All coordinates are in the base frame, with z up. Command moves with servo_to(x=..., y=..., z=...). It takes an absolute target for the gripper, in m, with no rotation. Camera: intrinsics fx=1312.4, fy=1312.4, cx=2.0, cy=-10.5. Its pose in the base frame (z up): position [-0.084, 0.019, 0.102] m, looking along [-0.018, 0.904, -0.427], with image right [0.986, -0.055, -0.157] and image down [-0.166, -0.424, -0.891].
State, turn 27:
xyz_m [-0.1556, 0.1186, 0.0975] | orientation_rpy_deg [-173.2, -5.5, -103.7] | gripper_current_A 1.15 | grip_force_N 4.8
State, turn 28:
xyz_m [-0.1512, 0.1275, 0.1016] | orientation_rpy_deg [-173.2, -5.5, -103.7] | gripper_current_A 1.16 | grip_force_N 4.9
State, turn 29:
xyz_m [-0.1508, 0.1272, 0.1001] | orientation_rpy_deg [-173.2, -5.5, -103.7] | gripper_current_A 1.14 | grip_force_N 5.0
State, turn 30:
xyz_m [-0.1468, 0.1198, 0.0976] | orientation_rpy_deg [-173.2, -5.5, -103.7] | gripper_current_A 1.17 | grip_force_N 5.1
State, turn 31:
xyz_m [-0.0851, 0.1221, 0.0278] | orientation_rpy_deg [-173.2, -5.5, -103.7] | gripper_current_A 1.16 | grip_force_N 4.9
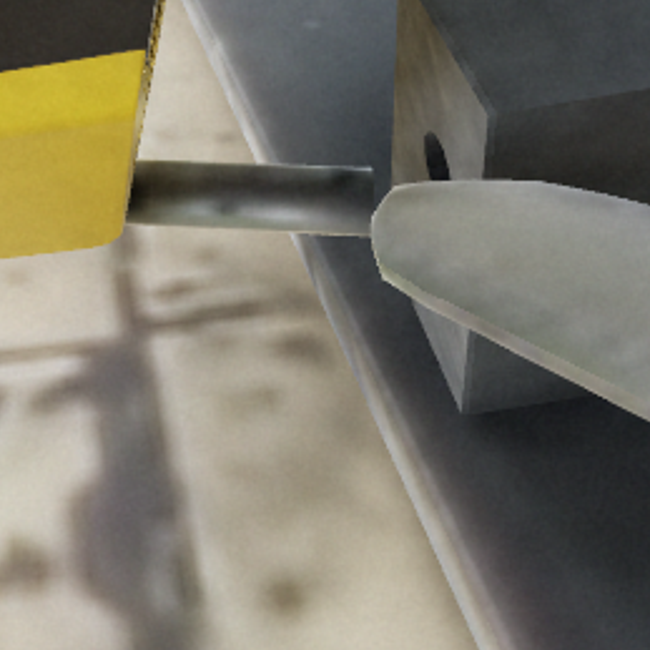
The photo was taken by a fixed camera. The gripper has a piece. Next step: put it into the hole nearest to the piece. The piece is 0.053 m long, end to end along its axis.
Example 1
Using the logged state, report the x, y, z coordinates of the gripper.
[-0.0851, 0.1221, 0.0278]
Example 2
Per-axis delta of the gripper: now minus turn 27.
[0.0705, 0.0035, -0.0697]
